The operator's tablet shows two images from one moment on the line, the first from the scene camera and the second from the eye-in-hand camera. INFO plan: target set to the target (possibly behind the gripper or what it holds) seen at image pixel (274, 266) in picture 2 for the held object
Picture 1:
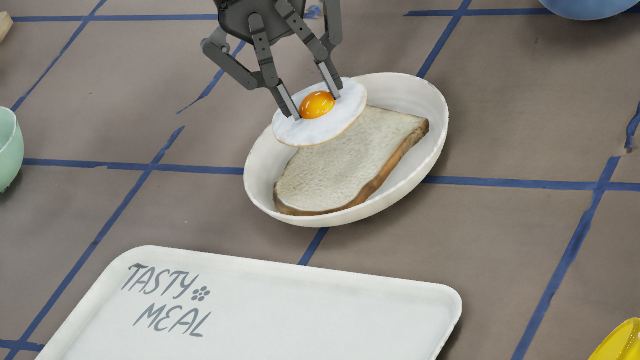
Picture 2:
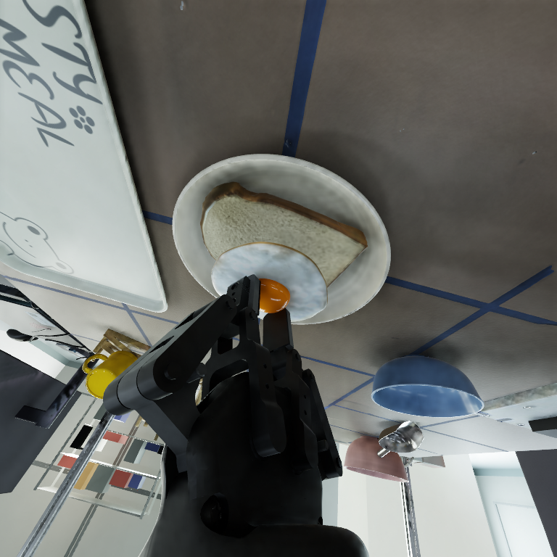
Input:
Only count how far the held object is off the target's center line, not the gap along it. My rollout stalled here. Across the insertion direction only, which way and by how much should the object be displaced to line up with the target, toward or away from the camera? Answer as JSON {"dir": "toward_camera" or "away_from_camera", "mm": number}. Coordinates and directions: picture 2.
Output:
{"dir": "away_from_camera", "mm": 10.8}

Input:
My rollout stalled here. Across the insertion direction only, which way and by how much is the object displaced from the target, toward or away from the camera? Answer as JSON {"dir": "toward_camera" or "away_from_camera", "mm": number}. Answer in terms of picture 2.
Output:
{"dir": "toward_camera", "mm": 10.8}
